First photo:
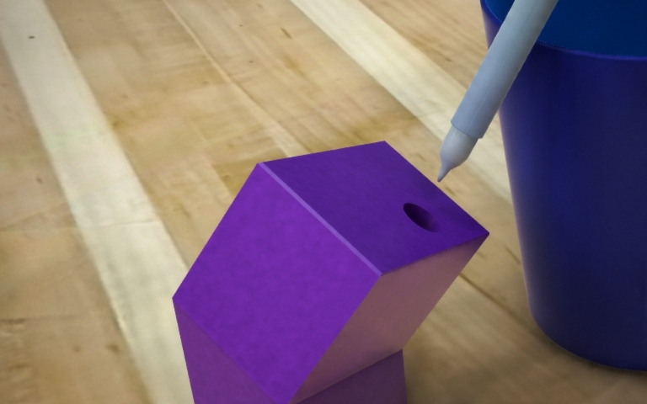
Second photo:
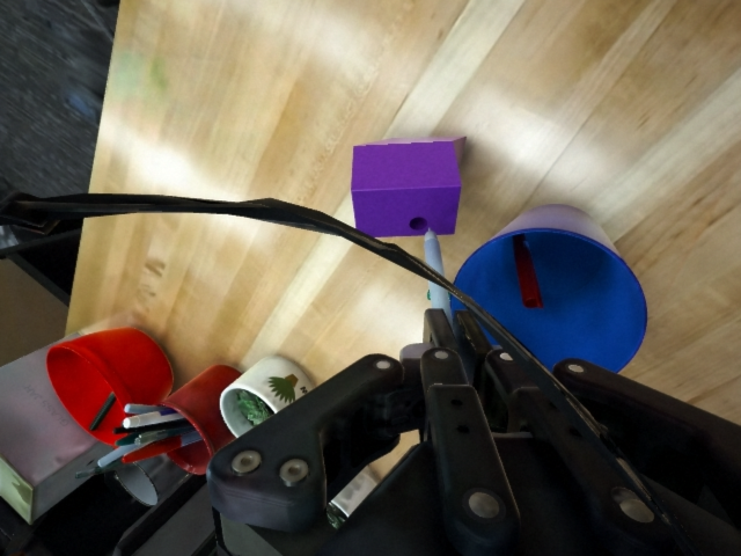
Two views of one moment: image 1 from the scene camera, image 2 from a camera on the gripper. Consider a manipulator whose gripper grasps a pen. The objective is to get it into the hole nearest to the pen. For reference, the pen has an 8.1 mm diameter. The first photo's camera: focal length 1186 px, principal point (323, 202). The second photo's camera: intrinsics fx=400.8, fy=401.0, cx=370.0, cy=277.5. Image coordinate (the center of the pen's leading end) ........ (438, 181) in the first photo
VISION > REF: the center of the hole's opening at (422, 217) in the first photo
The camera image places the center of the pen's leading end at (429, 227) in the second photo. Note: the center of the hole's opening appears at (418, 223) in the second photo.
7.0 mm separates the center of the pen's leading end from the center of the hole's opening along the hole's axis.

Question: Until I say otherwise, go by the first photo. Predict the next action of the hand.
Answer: Swing the pen's tail end 7 degrees to the right and 2 degrees toward the viewer, pivoting on its leading end. Move the pen 1.8 mm to the right and 6.2 mm toward the viewer. Then push it straight in.
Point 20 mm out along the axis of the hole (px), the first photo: (471, 149)
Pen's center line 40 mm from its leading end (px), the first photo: (522, 26)
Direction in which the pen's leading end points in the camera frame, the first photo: [-0.42, 0.83, 0.36]
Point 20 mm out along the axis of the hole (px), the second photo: (420, 250)
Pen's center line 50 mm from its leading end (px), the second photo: (439, 295)
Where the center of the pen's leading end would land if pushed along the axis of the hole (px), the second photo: (428, 218)
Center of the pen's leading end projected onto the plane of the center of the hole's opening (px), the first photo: (421, 204)
